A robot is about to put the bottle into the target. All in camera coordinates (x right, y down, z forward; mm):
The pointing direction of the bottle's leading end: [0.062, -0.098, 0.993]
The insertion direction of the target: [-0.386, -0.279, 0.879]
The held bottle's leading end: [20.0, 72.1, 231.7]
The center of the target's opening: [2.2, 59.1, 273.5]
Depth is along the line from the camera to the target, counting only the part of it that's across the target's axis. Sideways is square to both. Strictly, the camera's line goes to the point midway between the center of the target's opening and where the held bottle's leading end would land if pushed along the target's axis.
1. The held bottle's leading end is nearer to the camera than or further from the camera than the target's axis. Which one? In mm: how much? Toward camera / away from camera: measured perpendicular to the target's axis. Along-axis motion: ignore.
0.4 mm nearer
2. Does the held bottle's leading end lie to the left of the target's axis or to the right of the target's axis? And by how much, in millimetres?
0.3 mm left
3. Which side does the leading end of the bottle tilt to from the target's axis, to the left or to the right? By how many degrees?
14 degrees right
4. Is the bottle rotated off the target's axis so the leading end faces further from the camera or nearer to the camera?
further
